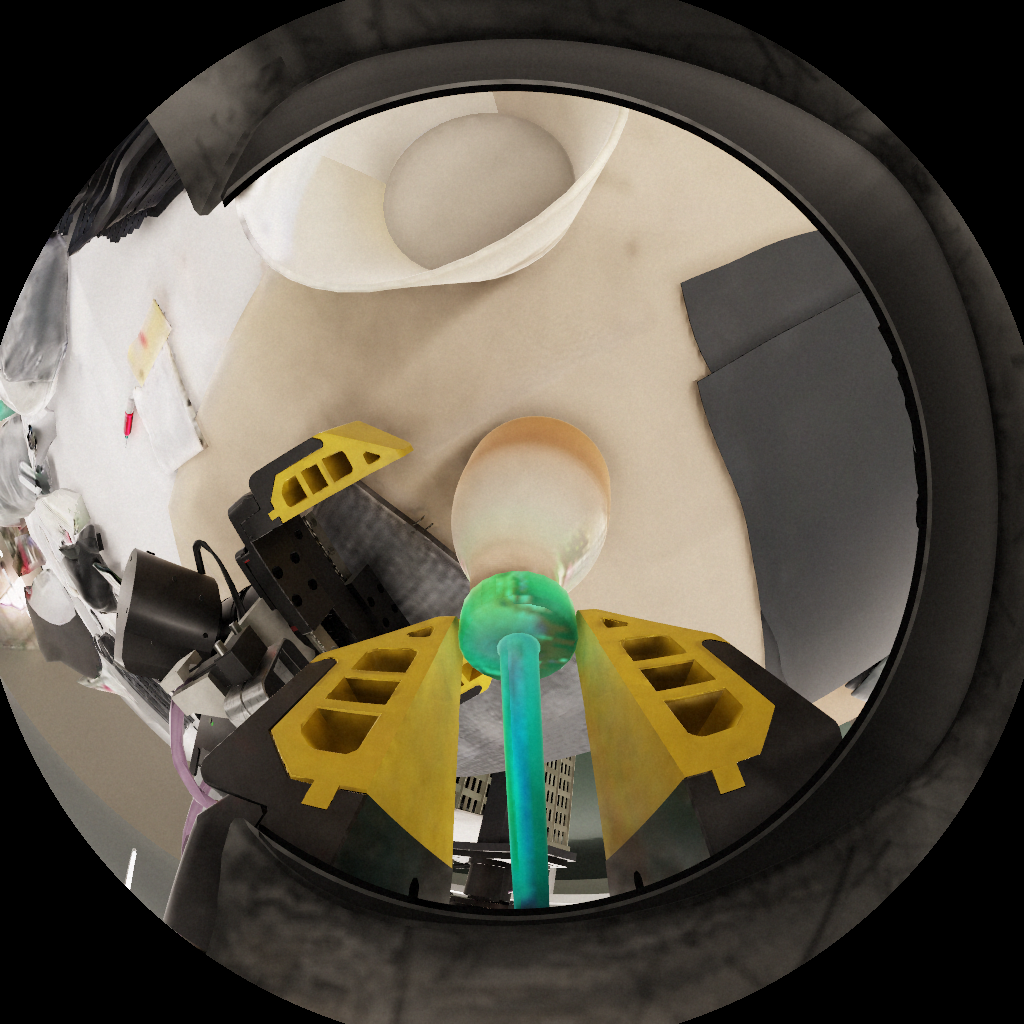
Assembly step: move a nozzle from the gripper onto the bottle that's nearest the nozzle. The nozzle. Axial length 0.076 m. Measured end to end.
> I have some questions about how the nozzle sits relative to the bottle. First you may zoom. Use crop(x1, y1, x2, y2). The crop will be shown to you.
crop(320, 540, 800, 1020)
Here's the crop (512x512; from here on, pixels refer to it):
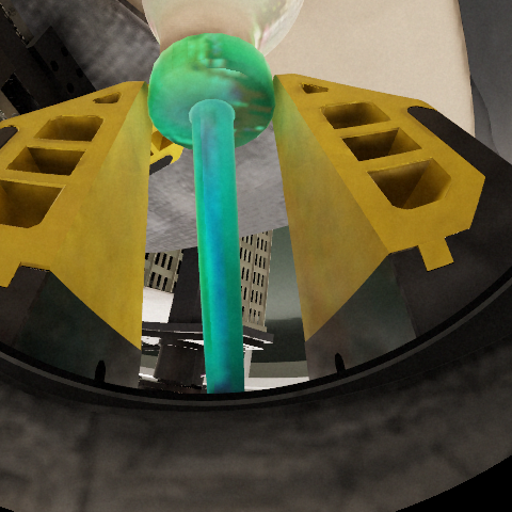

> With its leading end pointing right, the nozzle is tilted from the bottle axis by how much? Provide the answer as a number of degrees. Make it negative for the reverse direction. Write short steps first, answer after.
Leading end at [211, 81]
50 mm back along its center line: [215, 256]
If it were straight, that would be at [170, 261]
The difference has a component of 41.2 px right
At about 5.64 px/mm, that's 41.2 / 5.64 = 7.3 mm
Its rear end leans asin(7.3 / 50) = 8° that way, so its leading end points left
Answer: -8

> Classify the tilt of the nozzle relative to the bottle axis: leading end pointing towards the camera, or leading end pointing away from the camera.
Away

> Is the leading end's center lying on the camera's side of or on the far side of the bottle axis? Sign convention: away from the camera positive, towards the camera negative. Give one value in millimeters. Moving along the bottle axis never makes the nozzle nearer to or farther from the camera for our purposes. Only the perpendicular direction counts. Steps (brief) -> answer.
Leading end at [211, 81], bottle at [202, 63]
Gap along the axis ≈ 5.0 mm
Pushed straight on, it lands at [213, 69]
Its miss has a component of 3.4 px away from the camera
Scale that way ≈ 2.67 px/mm
Offset = 3.4 / 2.67 = 1.3 mm
Answer: 1.3
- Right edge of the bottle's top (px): [246, 72]
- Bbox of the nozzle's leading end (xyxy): [150, 31, 271, 123]
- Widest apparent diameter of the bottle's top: 90 px
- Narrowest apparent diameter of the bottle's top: 66 px
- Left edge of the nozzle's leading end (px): [150, 73]
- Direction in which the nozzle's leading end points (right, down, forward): [0.00, -0.40, 0.92]
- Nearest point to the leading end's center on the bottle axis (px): [199, 75]
